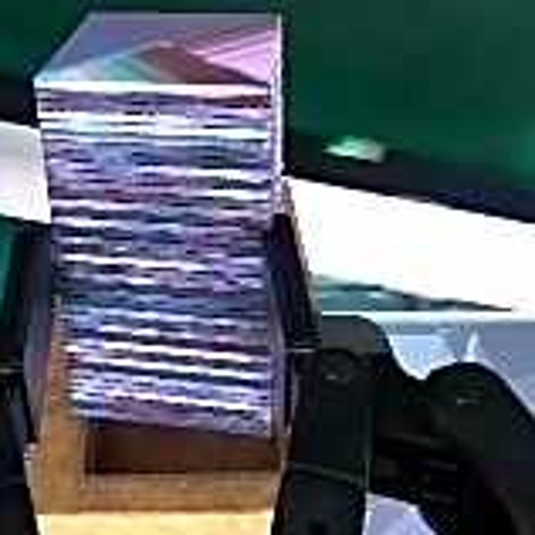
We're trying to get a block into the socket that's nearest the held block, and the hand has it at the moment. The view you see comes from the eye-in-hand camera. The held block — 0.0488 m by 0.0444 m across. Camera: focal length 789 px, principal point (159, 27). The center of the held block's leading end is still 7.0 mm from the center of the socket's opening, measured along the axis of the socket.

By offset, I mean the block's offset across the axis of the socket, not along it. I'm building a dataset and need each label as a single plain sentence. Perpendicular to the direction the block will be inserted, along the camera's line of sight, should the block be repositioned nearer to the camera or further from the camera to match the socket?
It should be repositioned nearer to the camera.
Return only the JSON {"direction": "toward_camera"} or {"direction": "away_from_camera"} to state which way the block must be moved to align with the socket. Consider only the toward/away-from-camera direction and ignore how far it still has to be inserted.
{"direction": "toward_camera"}
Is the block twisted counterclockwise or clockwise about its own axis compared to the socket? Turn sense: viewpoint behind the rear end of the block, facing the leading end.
Clockwise
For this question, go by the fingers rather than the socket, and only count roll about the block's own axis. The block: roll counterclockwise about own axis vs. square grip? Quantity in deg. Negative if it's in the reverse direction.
-12
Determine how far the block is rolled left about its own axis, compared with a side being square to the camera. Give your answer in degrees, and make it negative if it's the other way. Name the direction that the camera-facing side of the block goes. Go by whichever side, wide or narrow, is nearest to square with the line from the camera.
12
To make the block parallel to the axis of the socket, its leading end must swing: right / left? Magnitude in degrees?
1 deg left
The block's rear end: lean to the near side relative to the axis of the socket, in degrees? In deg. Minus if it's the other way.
-7
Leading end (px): (184, 357)
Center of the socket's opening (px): (185, 391)
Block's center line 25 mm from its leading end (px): (180, 278)
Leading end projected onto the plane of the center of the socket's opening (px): (184, 376)
